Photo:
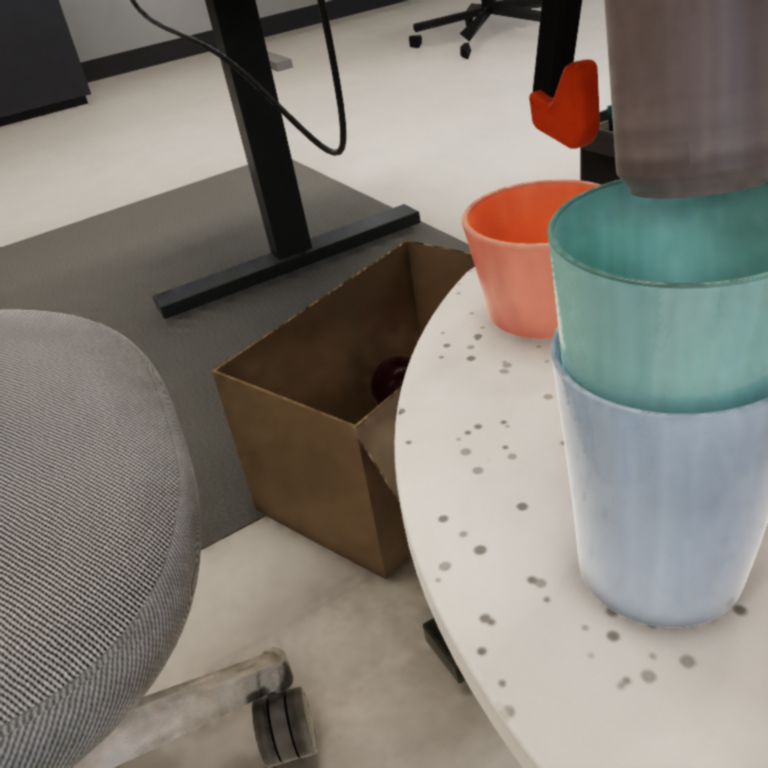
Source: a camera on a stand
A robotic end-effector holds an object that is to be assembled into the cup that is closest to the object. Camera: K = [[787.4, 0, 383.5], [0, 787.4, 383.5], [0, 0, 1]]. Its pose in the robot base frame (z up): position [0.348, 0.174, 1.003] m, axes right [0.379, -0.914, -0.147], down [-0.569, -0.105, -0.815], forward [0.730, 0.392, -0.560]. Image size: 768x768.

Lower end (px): (700, 183)
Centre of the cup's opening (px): (681, 222)
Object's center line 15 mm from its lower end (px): (698, 92)
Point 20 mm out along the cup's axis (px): (689, 111)
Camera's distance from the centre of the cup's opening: 15.6 cm
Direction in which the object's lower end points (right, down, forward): [0.18, 0.92, 0.36]
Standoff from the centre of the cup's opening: 7.9 mm
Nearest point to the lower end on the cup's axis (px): (684, 181)
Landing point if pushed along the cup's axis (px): (697, 225)
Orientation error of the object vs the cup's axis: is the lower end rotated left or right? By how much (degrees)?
6 degrees right
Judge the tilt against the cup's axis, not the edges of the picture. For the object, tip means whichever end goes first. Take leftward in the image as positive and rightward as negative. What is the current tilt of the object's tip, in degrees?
-6°
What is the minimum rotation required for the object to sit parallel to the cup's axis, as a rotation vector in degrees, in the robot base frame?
[7, -11, 0]
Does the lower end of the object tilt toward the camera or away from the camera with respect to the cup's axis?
Toward
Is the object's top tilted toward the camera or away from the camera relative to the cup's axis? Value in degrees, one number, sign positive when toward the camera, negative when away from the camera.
-12
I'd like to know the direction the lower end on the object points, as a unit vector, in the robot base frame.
[-0.20, -0.12, -0.97]
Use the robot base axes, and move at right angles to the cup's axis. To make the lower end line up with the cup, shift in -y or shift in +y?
+y
